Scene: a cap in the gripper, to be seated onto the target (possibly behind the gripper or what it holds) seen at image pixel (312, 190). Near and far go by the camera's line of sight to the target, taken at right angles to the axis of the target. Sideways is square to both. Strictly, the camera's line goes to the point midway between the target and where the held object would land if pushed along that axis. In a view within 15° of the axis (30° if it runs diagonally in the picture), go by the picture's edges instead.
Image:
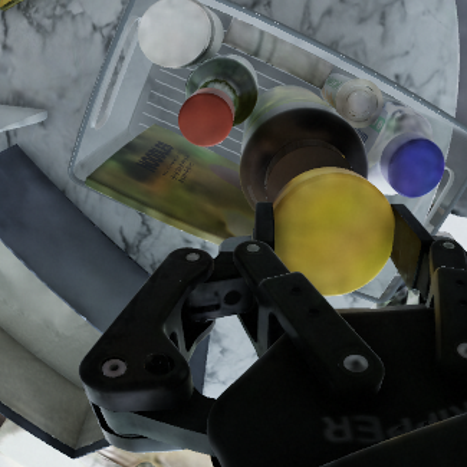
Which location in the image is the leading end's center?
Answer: (327, 227)

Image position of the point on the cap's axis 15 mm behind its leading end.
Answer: (334, 239)

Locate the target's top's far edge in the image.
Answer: (326, 228)

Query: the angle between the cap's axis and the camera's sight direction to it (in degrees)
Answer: 22°

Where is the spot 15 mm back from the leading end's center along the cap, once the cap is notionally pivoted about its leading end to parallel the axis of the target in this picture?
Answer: (333, 244)

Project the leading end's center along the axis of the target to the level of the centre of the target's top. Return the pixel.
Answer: (315, 195)

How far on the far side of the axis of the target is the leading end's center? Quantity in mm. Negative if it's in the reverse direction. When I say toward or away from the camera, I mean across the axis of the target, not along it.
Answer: 3

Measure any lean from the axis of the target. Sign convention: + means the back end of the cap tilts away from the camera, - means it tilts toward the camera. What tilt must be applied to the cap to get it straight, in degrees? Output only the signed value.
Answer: +7

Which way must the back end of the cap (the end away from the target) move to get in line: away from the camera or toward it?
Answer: Away from the camera

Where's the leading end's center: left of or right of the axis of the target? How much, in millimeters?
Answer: Right, 1 mm

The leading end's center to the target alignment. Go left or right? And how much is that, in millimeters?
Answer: Left, 1 mm

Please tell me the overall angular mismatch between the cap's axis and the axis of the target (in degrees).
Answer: 8°

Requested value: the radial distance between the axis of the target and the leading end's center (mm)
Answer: 4 mm
